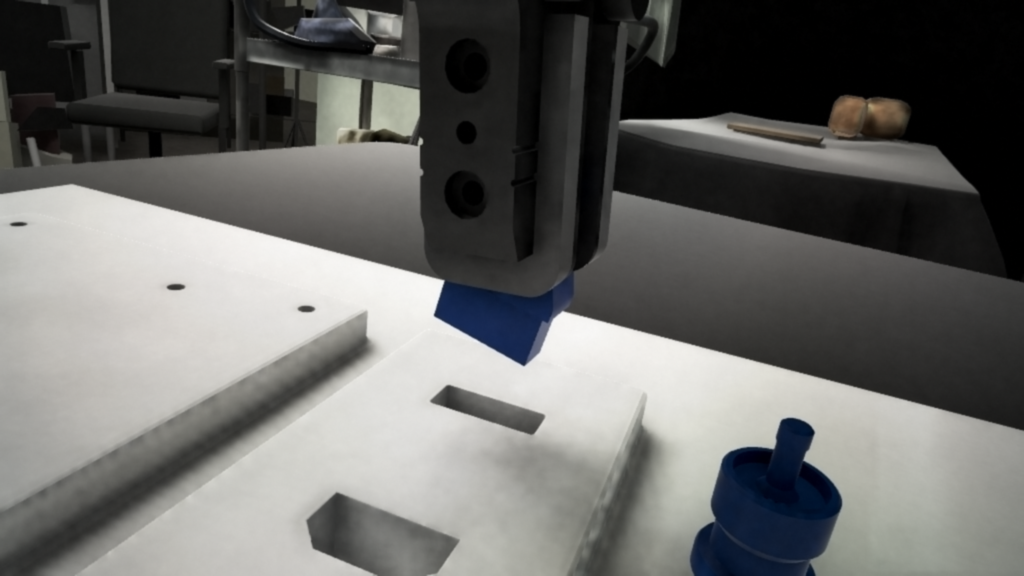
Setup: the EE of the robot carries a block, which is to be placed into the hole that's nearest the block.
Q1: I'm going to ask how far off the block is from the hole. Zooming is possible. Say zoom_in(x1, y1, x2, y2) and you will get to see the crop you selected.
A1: zoom_in(380, 250, 610, 480)
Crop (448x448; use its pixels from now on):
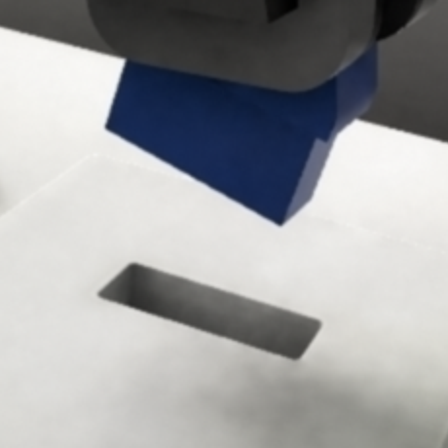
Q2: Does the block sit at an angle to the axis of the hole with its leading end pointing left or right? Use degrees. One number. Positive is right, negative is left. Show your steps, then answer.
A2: Leading end at (207, 164)
10 mm back along its center line: (242, 65)
If it were straight, that would be at (221, 56)
The difference has a component of 22.0 px right
At about 11.87 px/mm, that's 22.0 / 11.87 = 1.9 mm
Its upper end leans asin(1.9 / 10) = 11° that way, so its leading end points left
So: -11
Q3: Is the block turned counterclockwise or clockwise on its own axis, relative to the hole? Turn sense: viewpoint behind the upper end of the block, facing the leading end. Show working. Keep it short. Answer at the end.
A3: Across its leading end, its midline runs from (122, 117) to (296, 213)
Matched to the hole, that would run from (119, 119) to (299, 210)
So it's rolled about 4° clockwise
So: clockwise
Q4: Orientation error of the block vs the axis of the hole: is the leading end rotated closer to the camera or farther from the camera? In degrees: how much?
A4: farther, 5 degrees
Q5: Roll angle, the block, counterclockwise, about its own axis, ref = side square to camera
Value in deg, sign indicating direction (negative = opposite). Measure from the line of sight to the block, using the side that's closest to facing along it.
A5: -19
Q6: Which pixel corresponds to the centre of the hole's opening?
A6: (210, 308)
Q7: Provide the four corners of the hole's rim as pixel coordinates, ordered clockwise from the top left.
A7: (95, 295), (132, 261), (325, 320), (298, 360)
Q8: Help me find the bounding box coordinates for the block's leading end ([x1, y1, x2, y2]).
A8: [103, 107, 311, 226]
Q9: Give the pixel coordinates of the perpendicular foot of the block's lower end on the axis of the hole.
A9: (230, 168)
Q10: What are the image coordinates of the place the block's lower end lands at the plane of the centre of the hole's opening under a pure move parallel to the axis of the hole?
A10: (189, 303)
